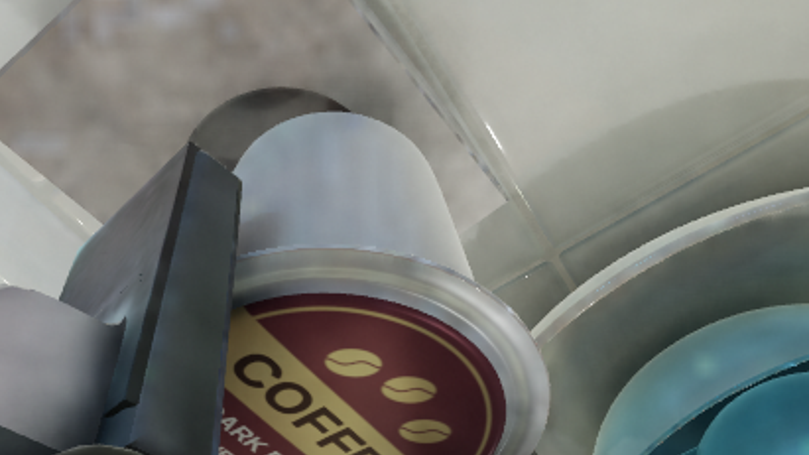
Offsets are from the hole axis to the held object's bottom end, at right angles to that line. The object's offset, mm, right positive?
10 mm

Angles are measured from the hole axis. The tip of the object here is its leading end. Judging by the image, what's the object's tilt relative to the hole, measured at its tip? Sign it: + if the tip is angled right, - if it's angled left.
5°

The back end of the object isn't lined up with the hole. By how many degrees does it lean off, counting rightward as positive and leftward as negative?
-5°

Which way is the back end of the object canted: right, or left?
It's canted left.

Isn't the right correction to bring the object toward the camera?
No

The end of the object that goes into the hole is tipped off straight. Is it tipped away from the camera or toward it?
toward

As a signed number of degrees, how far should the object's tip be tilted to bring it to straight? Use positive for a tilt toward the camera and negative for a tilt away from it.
-3°

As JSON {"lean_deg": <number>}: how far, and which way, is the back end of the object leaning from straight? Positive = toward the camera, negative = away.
{"lean_deg": -3}
